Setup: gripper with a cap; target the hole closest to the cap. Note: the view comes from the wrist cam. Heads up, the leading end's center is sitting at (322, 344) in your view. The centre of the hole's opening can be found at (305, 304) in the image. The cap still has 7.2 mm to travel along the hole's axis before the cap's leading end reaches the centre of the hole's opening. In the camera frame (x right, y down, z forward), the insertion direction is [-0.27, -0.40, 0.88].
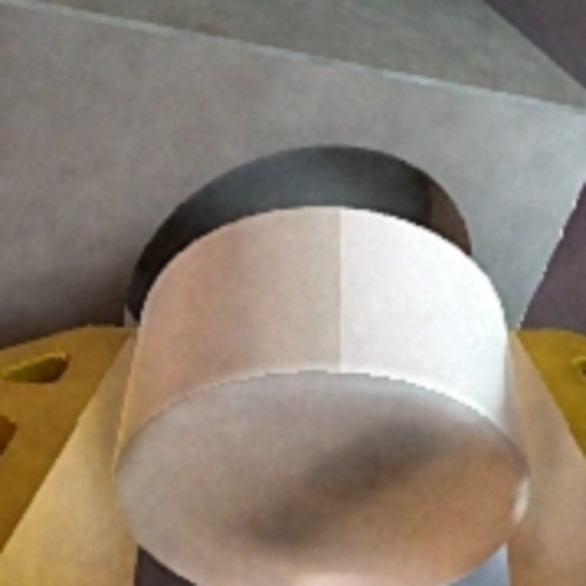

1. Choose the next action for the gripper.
Swing the cap's rear end 18 deg right, pivoting on its leading end. Then guide it straight in.
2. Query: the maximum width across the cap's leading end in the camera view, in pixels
363
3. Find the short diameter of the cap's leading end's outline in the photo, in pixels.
250
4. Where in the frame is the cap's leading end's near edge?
(261, 209)
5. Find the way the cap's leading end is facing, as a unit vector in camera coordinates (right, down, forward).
[0.01, -0.51, 0.86]
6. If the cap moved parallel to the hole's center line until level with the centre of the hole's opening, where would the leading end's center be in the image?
(303, 301)
